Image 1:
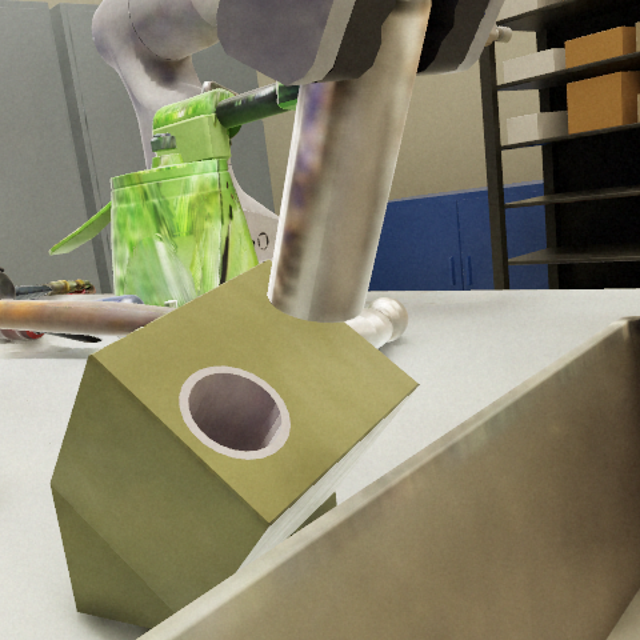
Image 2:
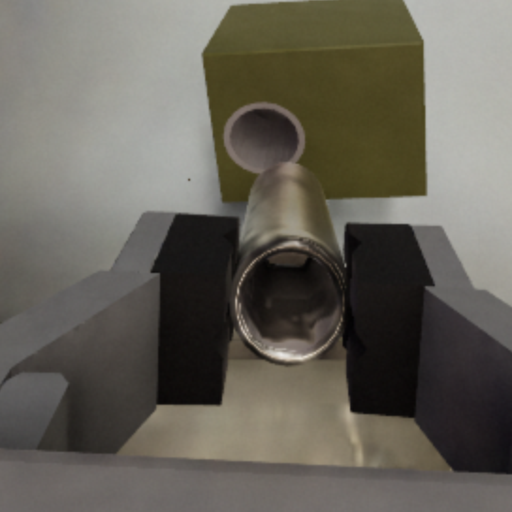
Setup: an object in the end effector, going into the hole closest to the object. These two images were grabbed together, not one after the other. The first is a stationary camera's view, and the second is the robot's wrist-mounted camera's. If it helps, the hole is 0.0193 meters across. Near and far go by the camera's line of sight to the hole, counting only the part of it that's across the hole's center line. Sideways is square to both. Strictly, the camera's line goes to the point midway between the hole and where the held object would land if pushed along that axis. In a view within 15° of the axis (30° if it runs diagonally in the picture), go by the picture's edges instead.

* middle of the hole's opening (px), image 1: (235, 410)
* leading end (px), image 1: (314, 303)
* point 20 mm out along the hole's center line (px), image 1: (274, 341)
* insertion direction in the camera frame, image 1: [-0.33, 0.63, 0.70]
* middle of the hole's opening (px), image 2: (264, 139)
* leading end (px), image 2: (286, 199)
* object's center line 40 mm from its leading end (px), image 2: (288, 272)
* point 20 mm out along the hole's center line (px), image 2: (254, 183)
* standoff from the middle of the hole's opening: 26 mm
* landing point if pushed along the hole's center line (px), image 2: (293, 139)
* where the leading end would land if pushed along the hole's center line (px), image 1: (262, 394)
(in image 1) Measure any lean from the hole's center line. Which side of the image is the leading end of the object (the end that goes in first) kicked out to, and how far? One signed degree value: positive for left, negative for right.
-18°
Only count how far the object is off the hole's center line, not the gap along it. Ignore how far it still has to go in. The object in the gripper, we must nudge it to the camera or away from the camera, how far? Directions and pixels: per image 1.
To the camera, 8 mm.
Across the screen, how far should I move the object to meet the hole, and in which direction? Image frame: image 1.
3 mm to the left
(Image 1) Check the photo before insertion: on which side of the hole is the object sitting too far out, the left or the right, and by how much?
The right, 3 mm
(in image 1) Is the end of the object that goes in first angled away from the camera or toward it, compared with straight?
toward
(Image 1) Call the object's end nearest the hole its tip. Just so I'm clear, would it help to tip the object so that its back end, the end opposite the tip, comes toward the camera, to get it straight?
Yes
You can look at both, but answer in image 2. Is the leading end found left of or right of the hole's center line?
right
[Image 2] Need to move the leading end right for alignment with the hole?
no
